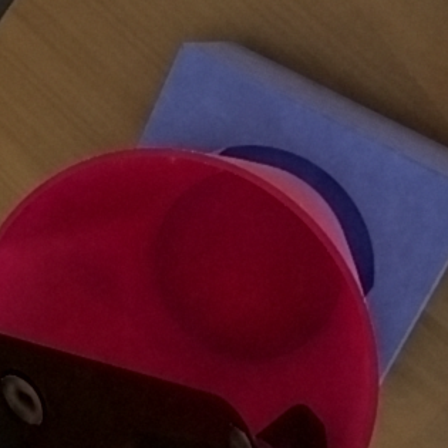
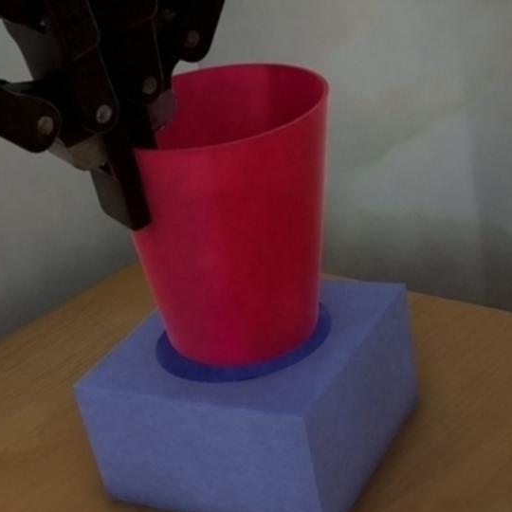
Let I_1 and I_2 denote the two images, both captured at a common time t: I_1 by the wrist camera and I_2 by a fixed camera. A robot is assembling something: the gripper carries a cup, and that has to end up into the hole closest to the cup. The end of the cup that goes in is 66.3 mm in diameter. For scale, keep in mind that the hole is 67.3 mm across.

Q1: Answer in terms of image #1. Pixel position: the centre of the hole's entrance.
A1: (255,261)
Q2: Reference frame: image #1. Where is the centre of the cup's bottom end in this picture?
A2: (248,262)
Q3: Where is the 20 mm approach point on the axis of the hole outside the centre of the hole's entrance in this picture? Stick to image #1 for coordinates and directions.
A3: (236,281)
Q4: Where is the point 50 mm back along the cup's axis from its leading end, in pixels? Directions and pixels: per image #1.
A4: (203,310)
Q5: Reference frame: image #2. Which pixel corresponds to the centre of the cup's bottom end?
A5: (242,322)
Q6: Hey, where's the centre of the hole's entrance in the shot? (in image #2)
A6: (242,333)
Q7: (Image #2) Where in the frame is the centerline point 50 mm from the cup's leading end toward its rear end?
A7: (223,201)
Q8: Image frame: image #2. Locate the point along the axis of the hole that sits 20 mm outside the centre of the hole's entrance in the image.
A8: (232,286)
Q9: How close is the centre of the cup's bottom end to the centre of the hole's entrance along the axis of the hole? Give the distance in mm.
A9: 4.0 mm
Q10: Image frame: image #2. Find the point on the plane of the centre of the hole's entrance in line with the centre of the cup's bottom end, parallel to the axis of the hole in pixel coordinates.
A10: (244,332)
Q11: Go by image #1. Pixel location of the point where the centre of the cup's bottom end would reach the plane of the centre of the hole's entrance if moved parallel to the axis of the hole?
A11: (251,258)
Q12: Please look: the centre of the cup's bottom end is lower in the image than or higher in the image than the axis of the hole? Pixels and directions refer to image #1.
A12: higher
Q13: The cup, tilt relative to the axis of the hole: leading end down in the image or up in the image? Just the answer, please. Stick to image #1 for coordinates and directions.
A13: down
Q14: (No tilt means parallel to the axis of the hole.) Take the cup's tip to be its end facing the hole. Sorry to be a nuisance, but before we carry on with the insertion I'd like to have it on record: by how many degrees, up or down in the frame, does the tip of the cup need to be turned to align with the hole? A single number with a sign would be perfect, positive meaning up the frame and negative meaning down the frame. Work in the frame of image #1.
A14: +3.4°
